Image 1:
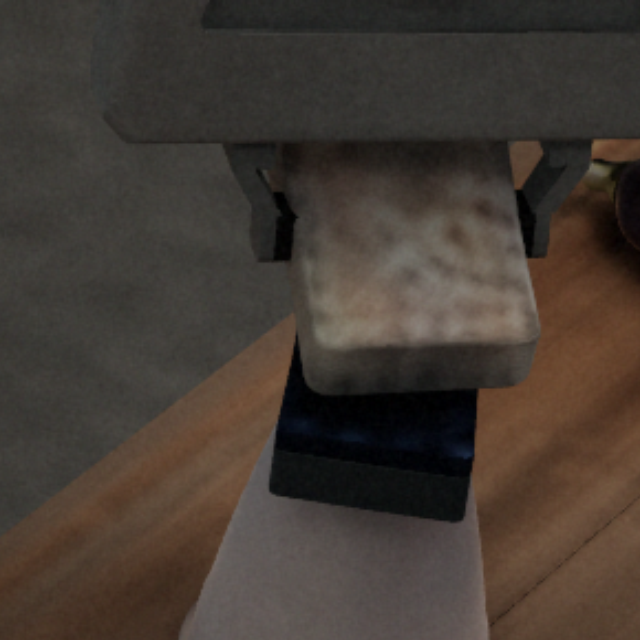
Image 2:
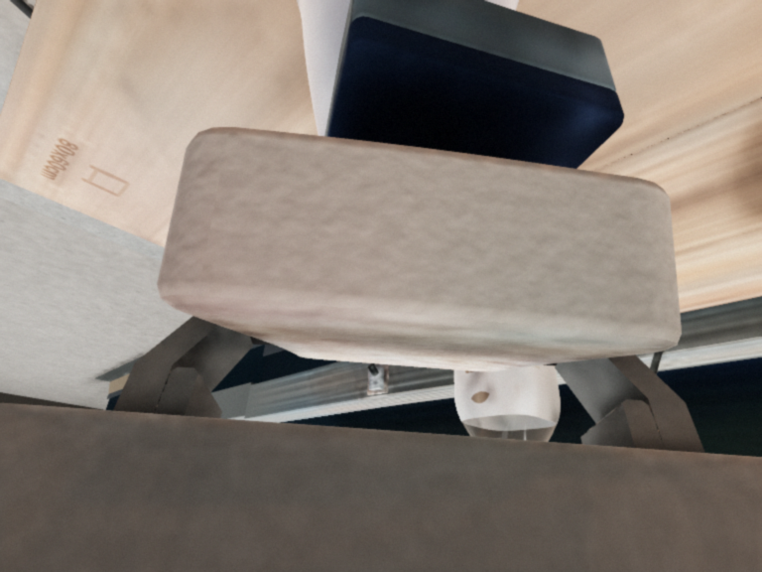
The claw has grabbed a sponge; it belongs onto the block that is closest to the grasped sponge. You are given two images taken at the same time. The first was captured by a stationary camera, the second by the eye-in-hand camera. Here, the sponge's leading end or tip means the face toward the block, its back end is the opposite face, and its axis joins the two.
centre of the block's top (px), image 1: [389, 322]
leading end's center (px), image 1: [395, 249]
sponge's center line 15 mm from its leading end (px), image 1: [401, 220]
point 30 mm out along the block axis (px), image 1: [400, 248]
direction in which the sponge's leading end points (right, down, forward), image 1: [-0.17, 0.59, 0.79]
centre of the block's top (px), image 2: [399, 244]
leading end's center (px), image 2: [413, 259]
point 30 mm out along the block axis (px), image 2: [395, 331]
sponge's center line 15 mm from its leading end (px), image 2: [410, 314]
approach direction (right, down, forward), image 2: [0.05, -0.89, 0.46]
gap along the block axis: 15.9 mm
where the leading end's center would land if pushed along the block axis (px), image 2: [414, 211]
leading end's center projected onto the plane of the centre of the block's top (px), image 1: [389, 288]
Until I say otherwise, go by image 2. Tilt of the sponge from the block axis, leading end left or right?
right
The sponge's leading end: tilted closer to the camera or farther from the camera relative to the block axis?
closer
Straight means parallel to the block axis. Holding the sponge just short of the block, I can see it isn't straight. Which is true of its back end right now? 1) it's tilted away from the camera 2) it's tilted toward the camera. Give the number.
1
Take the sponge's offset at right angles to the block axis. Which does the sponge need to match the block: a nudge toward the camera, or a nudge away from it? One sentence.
It needs a nudge away from the camera.
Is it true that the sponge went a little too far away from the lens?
No
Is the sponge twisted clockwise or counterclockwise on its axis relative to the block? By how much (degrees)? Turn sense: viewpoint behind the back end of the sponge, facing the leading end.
14° counterclockwise
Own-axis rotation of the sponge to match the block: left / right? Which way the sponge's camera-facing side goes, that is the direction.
right
